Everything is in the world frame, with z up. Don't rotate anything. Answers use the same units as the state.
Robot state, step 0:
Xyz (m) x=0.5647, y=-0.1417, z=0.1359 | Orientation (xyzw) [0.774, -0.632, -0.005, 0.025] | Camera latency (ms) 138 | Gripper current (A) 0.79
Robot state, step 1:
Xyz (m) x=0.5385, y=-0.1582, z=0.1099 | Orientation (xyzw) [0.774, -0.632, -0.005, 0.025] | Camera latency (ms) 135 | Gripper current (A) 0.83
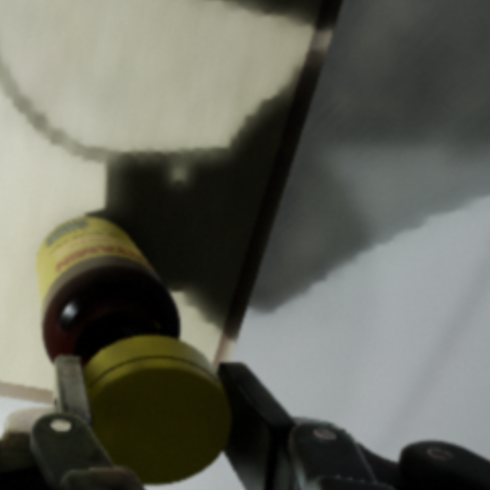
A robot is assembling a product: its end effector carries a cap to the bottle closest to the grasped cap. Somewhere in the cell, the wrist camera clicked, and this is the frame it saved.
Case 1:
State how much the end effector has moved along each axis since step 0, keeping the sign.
x=-0.0262, y=-0.0165, z=-0.0260
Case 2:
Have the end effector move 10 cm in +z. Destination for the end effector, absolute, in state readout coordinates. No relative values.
x=0.5385, y=-0.1582, z=0.2099
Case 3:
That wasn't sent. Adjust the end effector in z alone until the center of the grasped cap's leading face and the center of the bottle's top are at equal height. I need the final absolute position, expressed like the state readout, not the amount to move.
x=0.5385, y=-0.1582, z=0.0767
